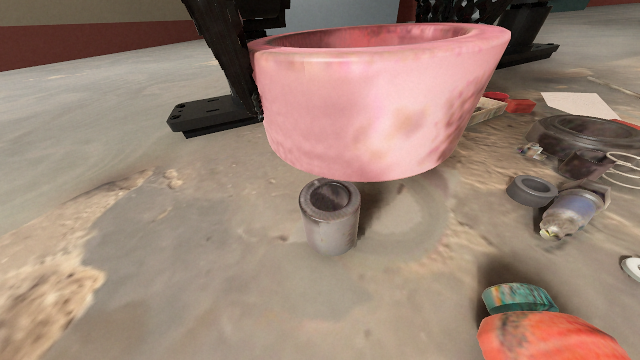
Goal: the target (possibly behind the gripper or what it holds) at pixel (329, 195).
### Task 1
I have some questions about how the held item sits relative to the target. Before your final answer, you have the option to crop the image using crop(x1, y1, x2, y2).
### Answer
crop(200, 0, 540, 340)
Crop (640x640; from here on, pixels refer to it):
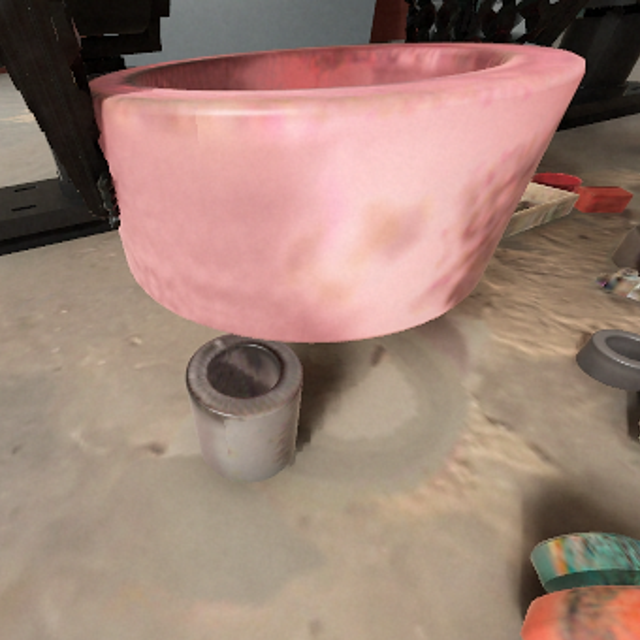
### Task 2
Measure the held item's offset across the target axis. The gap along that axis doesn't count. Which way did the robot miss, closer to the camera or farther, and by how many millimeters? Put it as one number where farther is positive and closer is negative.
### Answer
+15 mm
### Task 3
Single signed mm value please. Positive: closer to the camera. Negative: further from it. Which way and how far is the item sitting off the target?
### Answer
-15
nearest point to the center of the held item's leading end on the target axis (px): (238, 270)
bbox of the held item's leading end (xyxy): [129, 178, 481, 345]
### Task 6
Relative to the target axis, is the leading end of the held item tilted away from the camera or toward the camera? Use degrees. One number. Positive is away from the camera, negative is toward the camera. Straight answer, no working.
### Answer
1
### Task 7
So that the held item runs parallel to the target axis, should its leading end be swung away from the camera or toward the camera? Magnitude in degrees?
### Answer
toward, 1 deg
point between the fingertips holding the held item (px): (289, 172)
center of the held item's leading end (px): (292, 233)
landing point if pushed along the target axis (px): (287, 327)
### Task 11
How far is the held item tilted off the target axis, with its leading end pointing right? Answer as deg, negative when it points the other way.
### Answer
-1
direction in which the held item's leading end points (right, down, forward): [0.06, 0.74, 0.67]
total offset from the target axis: 19 mm
